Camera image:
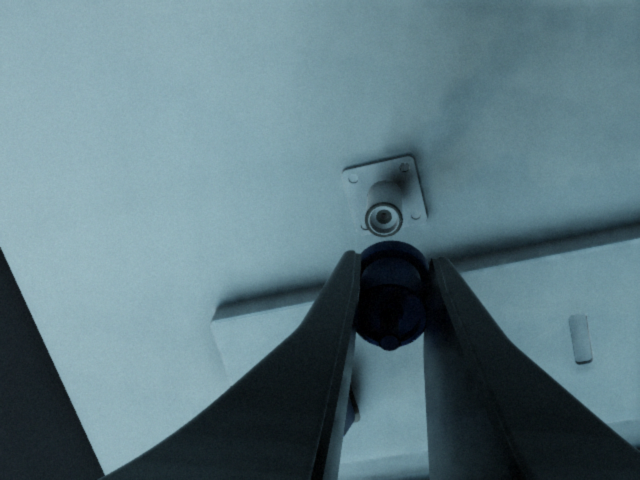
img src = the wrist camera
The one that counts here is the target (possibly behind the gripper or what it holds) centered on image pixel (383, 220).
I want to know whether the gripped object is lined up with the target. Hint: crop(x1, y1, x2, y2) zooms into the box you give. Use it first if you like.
crop(290, 180, 480, 370)
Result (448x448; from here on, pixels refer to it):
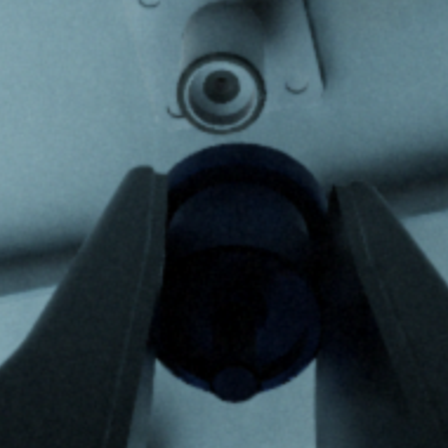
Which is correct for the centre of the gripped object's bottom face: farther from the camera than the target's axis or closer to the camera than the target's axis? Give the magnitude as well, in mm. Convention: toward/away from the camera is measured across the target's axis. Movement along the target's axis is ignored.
0 mm
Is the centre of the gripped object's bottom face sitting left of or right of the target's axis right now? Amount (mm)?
right, 2 mm
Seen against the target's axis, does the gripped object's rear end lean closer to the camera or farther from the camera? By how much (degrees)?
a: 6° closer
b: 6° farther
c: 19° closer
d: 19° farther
b
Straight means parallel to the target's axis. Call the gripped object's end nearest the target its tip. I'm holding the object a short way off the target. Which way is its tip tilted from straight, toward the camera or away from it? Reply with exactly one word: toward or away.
toward
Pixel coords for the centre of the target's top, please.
[221, 95]
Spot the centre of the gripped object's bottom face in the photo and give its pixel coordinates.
[238, 217]
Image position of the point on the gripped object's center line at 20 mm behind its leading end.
[235, 364]
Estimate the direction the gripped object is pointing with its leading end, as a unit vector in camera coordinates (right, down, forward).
[0.09, -0.49, 0.87]
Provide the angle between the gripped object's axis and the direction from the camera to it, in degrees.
32°
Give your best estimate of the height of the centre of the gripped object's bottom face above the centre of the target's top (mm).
26 mm
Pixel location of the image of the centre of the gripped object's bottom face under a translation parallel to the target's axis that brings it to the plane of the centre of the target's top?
[240, 95]
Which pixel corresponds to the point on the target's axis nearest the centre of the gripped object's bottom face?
[215, 217]
